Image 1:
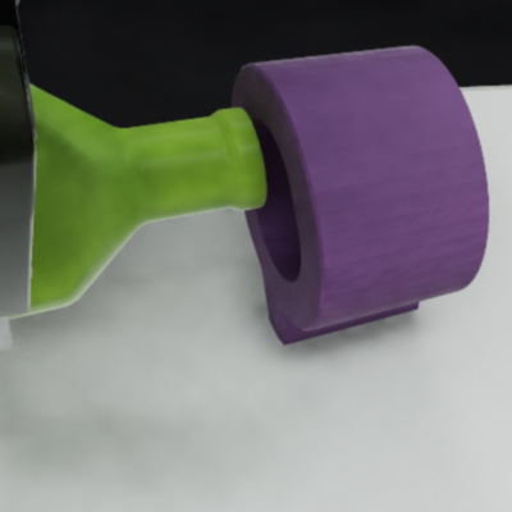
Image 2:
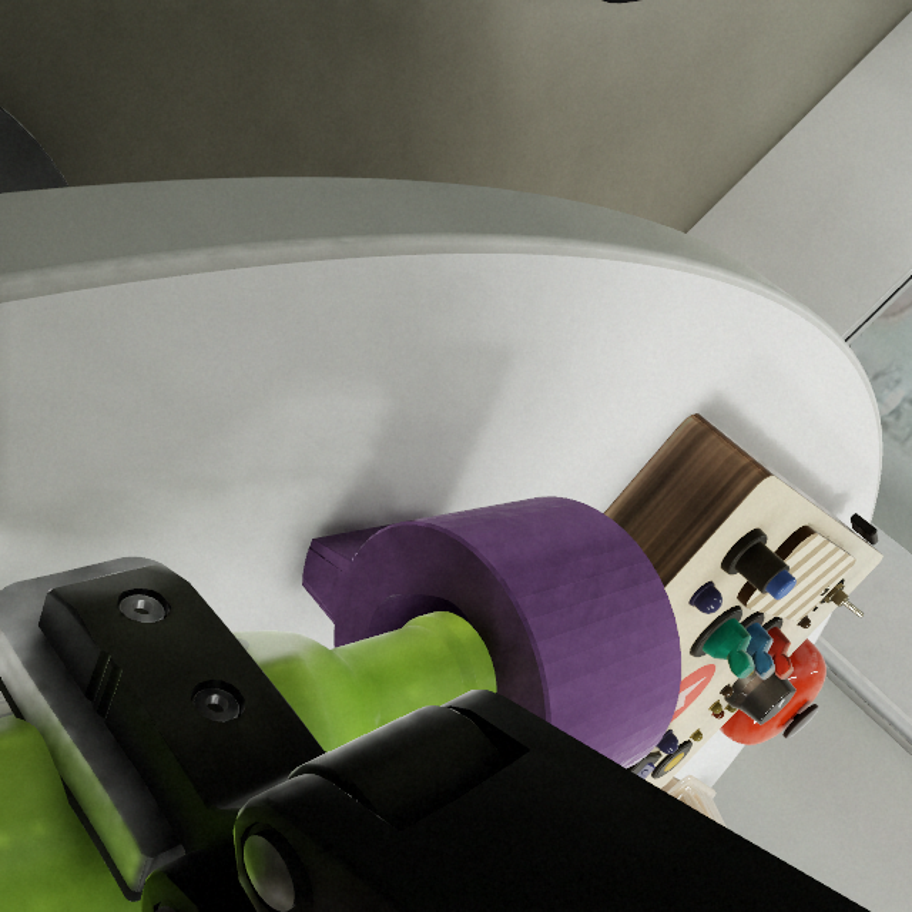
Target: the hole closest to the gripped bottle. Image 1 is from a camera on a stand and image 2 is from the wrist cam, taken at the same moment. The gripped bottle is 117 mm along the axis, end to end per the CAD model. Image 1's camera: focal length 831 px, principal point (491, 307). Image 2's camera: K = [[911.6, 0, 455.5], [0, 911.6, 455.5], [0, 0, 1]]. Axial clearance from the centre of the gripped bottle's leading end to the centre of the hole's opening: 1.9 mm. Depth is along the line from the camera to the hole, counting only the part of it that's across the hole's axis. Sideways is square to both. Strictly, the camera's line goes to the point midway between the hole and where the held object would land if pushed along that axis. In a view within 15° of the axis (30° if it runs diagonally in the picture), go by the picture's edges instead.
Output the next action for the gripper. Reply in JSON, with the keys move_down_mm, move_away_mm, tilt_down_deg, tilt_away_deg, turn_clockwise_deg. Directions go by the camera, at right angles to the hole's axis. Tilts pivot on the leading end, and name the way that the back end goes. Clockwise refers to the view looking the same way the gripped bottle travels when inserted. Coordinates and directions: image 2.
{"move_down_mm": -0.2, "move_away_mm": 10.0, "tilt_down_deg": 1, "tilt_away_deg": 0, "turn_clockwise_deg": 0}
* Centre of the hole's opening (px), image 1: (272, 202)
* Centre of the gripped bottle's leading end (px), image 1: (251, 157)
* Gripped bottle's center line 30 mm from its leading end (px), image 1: (98, 182)
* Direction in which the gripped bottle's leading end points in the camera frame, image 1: [0.86, -0.24, 0.44]
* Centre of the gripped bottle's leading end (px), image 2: (453, 673)
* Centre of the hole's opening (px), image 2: (426, 680)
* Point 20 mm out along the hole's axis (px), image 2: (334, 712)
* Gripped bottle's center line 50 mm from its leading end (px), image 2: (173, 765)
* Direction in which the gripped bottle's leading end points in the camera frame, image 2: [0.73, -0.08, 0.68]
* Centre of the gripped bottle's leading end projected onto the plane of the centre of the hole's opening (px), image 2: (461, 670)
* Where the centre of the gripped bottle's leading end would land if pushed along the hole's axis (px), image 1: (260, 156)
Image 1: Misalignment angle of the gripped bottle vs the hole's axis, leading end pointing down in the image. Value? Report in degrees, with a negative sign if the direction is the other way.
0
